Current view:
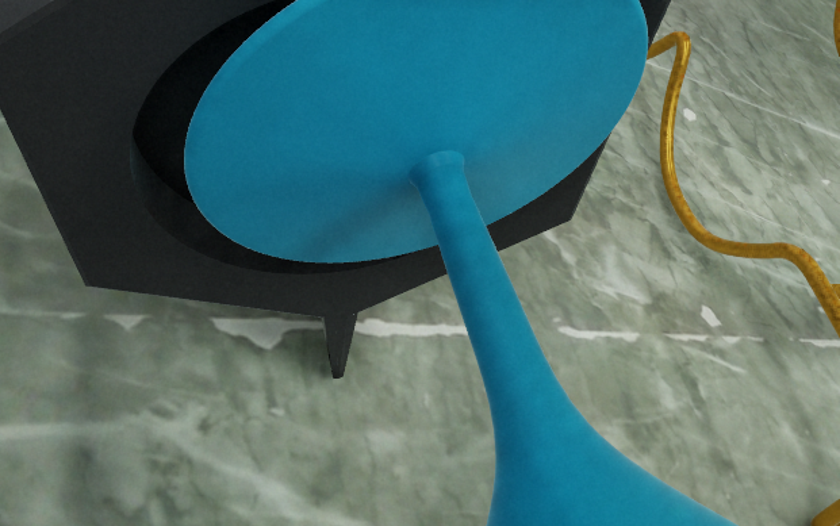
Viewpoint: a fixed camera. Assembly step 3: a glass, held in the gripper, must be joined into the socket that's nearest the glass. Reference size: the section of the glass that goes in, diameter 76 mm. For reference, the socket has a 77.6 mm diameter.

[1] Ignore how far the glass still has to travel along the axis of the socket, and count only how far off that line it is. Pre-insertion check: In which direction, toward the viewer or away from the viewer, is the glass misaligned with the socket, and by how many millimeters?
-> Toward the viewer, 15.4 mm

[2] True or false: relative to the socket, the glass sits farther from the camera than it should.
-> False

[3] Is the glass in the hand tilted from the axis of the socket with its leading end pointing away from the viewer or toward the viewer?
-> toward

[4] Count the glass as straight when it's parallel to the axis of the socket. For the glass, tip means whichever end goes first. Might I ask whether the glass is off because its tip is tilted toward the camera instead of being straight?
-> Yes

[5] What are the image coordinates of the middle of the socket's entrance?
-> [348, 159]

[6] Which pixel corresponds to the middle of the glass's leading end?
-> [421, 130]

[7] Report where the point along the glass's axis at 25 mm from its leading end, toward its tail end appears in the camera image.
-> [472, 261]

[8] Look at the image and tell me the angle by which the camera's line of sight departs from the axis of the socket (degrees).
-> 50

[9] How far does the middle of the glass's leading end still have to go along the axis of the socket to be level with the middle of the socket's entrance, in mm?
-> 11.3 mm

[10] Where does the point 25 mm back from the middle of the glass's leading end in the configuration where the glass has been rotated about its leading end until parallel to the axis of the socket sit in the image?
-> [461, 256]

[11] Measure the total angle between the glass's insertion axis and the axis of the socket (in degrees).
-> 7

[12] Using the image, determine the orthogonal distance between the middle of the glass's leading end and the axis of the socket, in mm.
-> 20.6
